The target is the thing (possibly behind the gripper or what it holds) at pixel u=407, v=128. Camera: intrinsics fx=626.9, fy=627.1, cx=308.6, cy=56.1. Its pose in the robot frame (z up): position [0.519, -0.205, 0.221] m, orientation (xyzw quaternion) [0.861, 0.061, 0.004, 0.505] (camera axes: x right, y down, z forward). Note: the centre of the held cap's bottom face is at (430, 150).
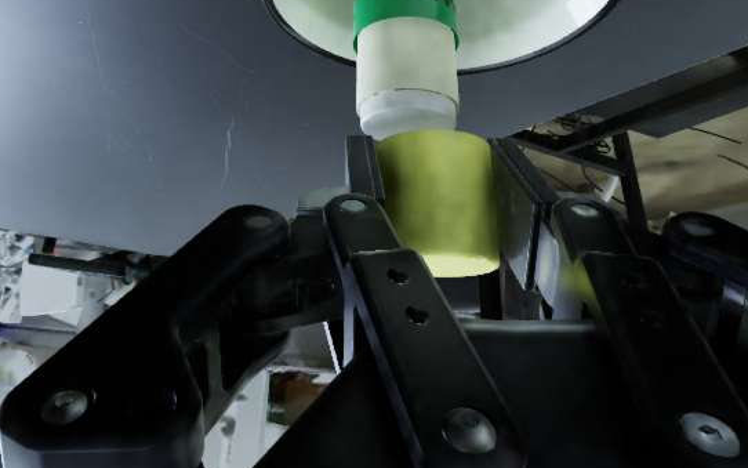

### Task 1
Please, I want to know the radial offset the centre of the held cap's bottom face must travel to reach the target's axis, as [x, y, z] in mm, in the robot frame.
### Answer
[-6.9, 3.3, 0.0]
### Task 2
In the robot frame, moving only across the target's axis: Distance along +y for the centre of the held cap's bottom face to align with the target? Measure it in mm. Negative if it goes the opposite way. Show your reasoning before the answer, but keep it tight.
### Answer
Move right ≈ -5.8 mm, along [0.96, 0.27, 0.00]
Move to the far side ≈ -5.1 mm, along [0.27, -0.96, 0.00]
y: -5.8 × 0.27 + -5.1 × -0.96 = 3.3 mm
Final answer: +3.3
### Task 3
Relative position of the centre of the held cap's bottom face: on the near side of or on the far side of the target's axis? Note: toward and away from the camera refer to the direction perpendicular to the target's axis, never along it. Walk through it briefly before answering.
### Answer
Leading end at (430, 150), target at (407, 128)
Gap along the axis ≈ 4.2 mm
Pushed straight on, it lands at (430, 135)
Its miss has a component of 7.5 px to the far side
Scale that way ≈ 1.48 px/mm
Offset = 7.5 / 1.48 = 5.1 mm
Final answer: far side
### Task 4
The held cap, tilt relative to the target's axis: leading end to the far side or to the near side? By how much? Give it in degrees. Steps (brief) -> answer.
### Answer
Leading end at (430, 150)
20 mm back along its center line: (434, 226)
If it were straight, that would be at (434, 226)
The difference has a component of 0.4 px to the far side
At about 1.05 px/mm, that's 0.4 / 1.05 = 0.4 mm
Its rear end leans asin(0.4 / 20) = 1° that way, so its leading end points to the near side
Final answer: near side, 1°
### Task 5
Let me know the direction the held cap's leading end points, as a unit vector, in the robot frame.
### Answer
[-0.01, 0.02, -1.00]
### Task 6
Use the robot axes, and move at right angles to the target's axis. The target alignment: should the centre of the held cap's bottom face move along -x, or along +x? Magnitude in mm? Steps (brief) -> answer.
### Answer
Move right ≈ -5.8 mm, along [0.96, 0.27, 0.00]
Move to the far side ≈ -5.1 mm, along [0.27, -0.96, 0.00]
x: -5.8 × 0.96 + -5.1 × 0.27 = -6.9 mm
Final answer: -x, 6.9 mm
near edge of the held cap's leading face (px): (431, 128)
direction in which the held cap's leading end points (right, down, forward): [0.05, -0.88, 0.47]
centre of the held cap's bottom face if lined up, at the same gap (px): (408, 143)
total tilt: 1°
